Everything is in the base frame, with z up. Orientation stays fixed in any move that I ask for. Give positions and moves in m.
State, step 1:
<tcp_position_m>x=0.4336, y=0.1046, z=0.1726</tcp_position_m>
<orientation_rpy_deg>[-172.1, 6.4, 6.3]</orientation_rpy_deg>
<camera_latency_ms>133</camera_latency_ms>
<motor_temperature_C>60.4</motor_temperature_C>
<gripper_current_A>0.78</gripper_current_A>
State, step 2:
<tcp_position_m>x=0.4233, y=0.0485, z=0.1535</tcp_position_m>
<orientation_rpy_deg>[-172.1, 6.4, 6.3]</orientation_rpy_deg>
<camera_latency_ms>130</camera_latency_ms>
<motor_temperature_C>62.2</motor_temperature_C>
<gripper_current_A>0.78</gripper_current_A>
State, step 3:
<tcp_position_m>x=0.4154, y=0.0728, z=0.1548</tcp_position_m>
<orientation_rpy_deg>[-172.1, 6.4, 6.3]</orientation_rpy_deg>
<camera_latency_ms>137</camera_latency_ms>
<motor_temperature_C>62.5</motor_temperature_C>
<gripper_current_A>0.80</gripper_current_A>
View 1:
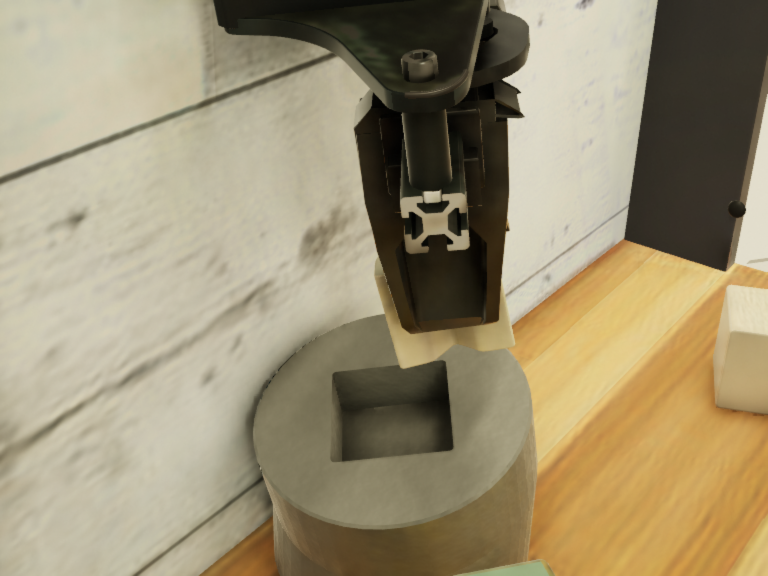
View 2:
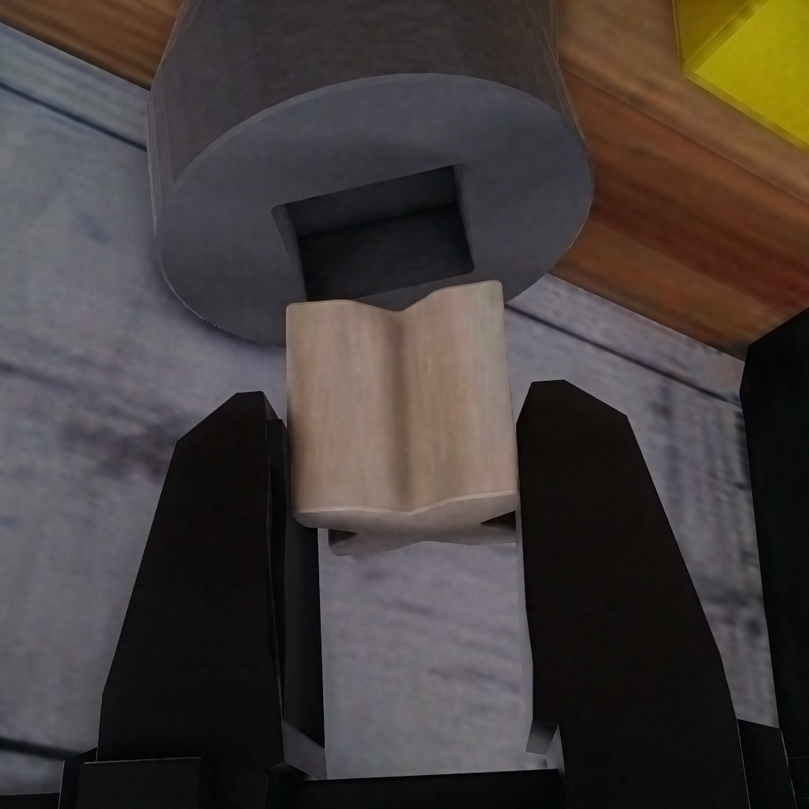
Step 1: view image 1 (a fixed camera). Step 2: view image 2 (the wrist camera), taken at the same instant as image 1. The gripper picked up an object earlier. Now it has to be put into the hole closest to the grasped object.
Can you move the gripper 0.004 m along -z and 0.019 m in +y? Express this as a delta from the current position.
x=0.0000, y=0.0190, z=-0.0040

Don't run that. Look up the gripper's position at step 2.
x=0.4233, y=0.0485, z=0.1535
